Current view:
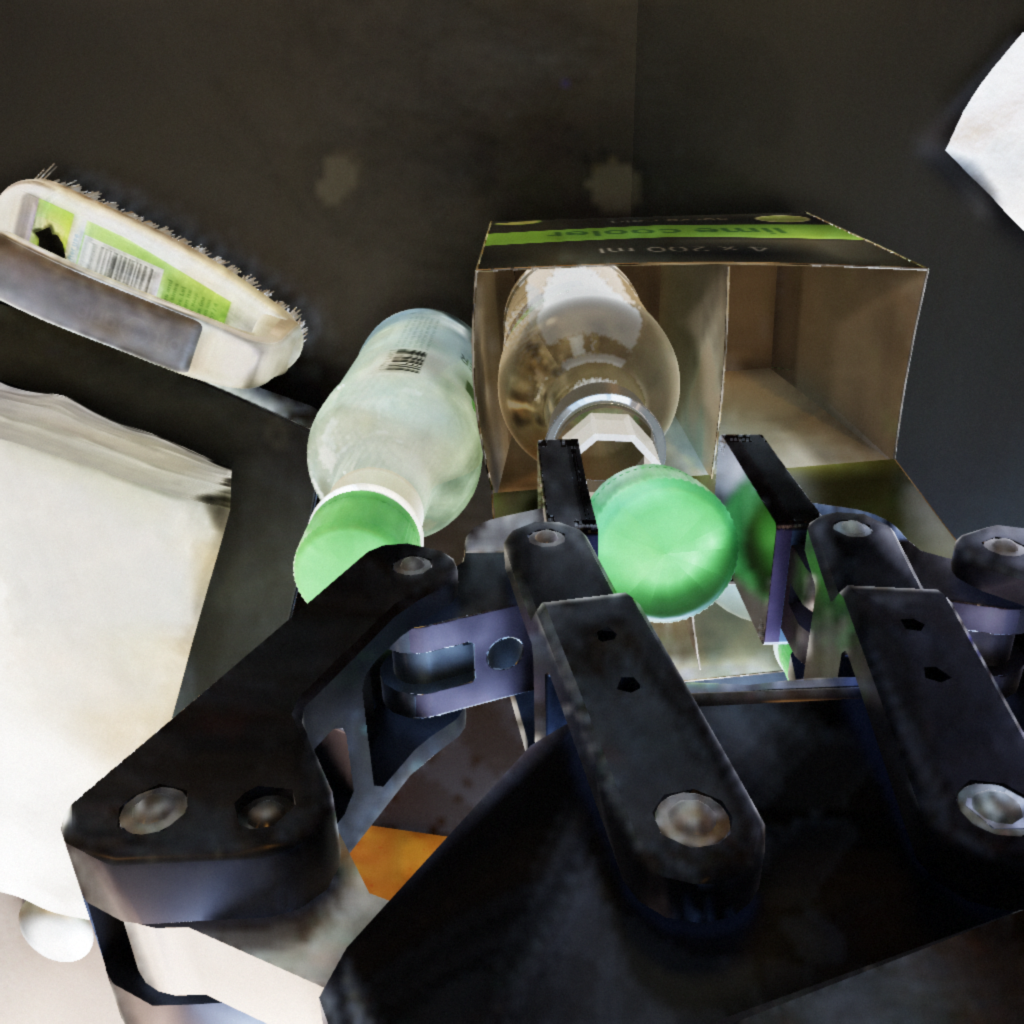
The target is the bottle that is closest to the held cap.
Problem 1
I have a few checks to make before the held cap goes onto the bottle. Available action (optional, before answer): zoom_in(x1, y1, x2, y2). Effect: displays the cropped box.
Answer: zoom_in(490, 390, 750, 650)
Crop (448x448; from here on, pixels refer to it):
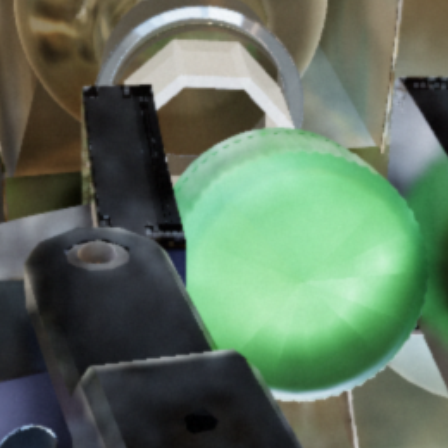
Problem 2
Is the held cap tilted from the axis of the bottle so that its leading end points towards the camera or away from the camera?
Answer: Away
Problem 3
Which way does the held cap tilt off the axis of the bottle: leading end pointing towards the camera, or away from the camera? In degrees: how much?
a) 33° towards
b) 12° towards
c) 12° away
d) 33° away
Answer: c
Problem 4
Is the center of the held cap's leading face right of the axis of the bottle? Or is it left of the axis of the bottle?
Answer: Right
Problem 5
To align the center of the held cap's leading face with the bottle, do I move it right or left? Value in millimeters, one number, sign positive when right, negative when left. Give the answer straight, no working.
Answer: -4.4
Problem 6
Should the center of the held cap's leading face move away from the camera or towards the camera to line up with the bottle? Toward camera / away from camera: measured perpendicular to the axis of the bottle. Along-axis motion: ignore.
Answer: Towards
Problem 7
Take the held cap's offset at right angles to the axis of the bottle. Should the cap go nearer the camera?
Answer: Yes
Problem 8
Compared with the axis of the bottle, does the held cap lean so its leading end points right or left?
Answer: Left
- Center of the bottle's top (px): (208, 155)
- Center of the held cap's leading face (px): (274, 245)
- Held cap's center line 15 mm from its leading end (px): (299, 277)
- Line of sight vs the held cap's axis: 15°
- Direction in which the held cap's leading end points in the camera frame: [-0.02, -0.19, 0.98]
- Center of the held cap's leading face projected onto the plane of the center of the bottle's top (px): (256, 185)
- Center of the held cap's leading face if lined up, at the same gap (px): (222, 212)
